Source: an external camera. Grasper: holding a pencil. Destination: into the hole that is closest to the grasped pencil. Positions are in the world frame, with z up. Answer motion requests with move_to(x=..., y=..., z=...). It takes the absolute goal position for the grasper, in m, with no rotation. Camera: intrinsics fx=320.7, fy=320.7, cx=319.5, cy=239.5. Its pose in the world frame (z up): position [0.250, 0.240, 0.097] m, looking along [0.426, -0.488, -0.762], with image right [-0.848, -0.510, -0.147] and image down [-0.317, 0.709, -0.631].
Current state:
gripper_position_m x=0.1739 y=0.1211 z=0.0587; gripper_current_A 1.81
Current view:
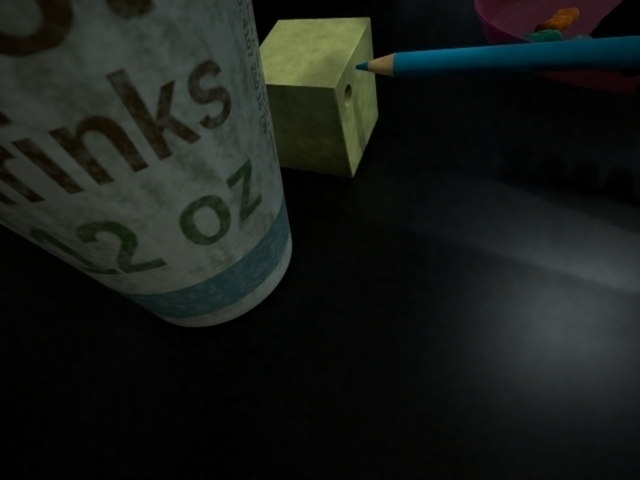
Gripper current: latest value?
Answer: 1.81 A

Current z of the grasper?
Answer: 0.0587

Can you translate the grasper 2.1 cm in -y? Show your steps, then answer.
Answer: Now at x=0.1739 y=0.1211 z=0.0587
Move by x=0.0000 y=-0.0210 z=0.0000
x: 0.1739 + 0.0000 = 0.1739
y: 0.1211 - 0.0210 = 0.1001
z: 0.0587 + 0.0000 = 0.0587
Final answer: move_to(x=0.1739, y=0.1001, z=0.0587)
